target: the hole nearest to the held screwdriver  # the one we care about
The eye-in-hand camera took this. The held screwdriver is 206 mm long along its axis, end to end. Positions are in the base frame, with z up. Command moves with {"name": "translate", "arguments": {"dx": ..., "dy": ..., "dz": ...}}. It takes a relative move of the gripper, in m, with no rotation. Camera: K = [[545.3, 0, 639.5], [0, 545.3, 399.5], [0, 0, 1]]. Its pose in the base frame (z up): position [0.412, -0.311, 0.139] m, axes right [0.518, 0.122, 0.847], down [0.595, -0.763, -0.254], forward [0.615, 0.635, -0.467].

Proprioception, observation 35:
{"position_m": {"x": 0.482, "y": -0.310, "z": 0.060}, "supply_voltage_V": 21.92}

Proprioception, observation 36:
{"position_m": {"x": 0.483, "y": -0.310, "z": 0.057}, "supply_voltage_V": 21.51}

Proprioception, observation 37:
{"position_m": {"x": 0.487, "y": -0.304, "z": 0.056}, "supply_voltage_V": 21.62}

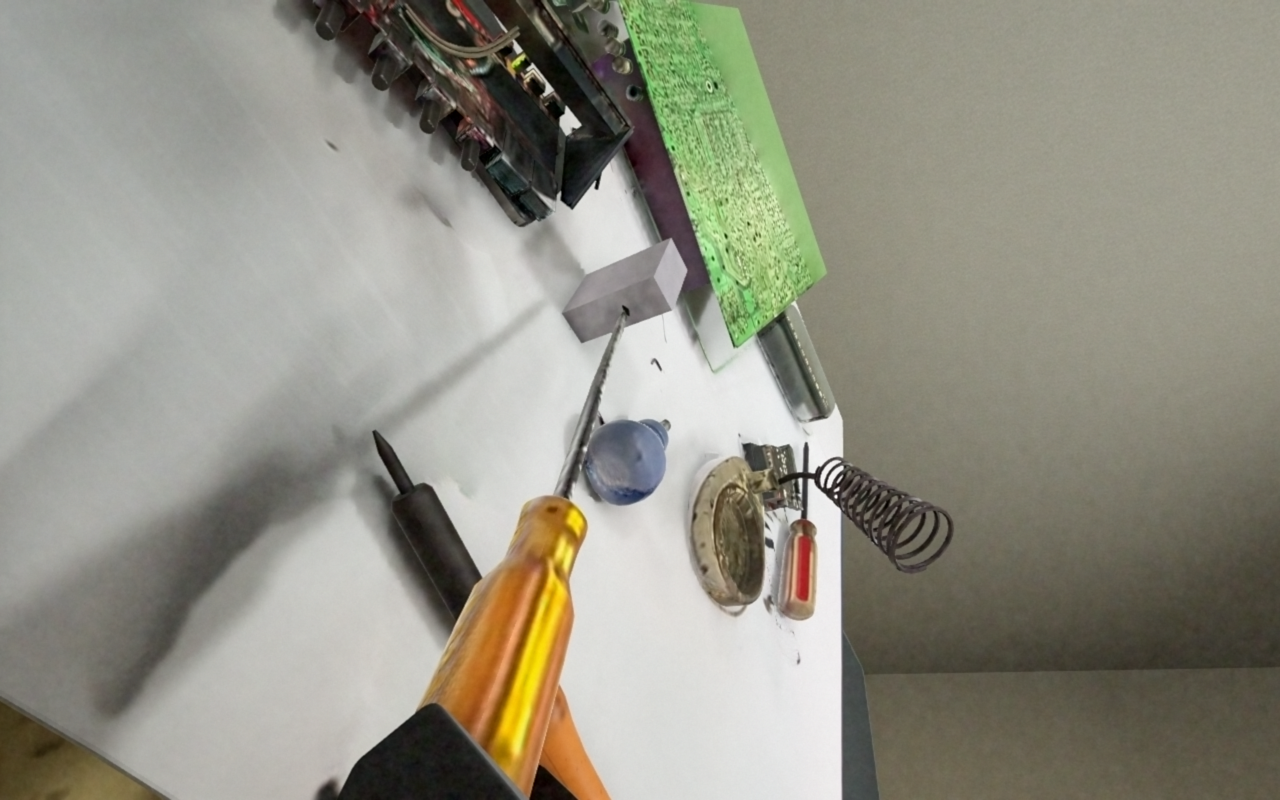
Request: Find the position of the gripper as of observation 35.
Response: {"x": 0.482, "y": -0.310, "z": 0.060}
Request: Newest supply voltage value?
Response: 21.62 V
